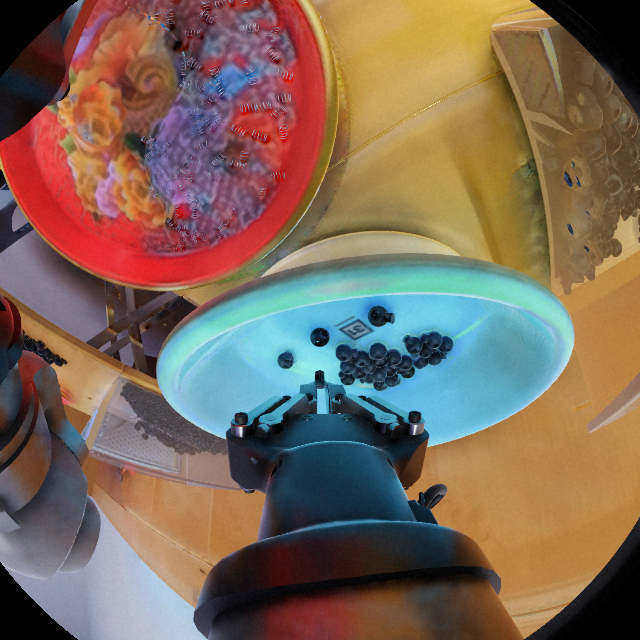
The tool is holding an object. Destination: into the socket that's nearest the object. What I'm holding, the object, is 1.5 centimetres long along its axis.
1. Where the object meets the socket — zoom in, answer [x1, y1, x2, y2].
[260, 330, 360, 430]
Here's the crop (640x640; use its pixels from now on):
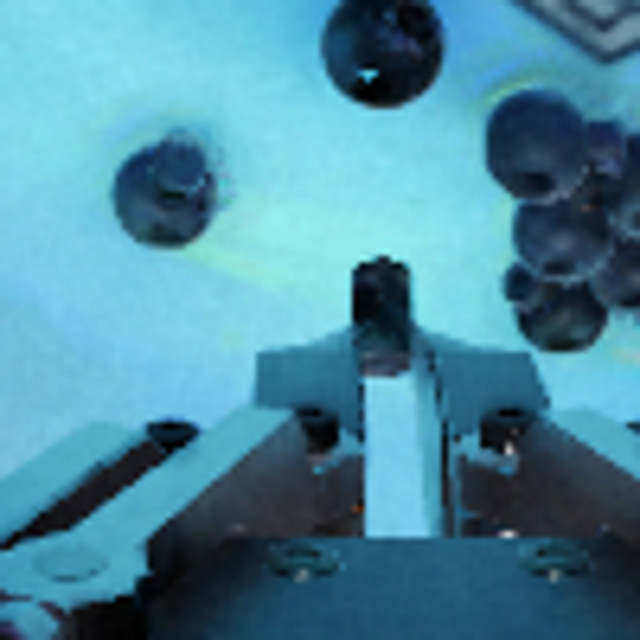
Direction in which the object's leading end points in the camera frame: [-0.02, -0.80, 0.60]
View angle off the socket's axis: 57°
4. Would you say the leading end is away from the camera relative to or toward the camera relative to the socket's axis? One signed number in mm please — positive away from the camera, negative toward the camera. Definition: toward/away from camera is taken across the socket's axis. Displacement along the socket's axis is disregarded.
+1.7
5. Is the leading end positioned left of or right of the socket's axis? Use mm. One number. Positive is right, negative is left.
-0.3
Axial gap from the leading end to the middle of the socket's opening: 26.0 mm
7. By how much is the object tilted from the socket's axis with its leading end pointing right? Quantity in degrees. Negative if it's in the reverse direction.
-1
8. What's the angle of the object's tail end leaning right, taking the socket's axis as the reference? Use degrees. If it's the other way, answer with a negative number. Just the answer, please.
+1
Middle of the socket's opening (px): (383, 88)
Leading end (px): (381, 258)
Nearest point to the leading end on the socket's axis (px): (383, 253)
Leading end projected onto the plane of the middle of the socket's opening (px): (381, 94)
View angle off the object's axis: 63°
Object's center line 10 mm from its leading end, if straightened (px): (381, 326)
